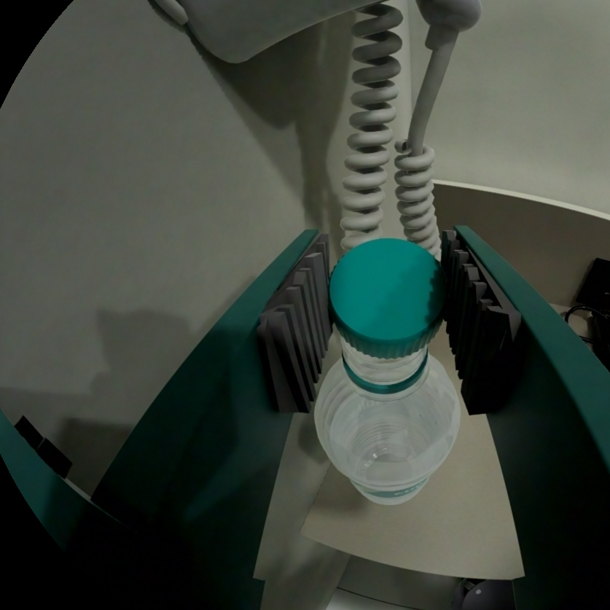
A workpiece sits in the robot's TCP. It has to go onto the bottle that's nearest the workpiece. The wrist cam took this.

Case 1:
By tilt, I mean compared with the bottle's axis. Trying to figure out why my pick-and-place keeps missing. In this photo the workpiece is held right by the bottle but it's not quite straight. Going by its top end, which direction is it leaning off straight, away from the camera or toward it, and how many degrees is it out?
Toward the camera, 17°

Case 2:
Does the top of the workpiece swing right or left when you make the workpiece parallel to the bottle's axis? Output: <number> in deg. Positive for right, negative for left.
0

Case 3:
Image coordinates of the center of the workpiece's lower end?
(388, 305)

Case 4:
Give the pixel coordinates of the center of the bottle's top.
(383, 330)

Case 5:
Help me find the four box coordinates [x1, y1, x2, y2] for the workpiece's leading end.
[332, 259, 443, 359]

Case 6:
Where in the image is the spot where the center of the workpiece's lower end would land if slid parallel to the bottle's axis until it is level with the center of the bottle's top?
(389, 331)

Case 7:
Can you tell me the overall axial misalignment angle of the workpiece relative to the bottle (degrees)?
17
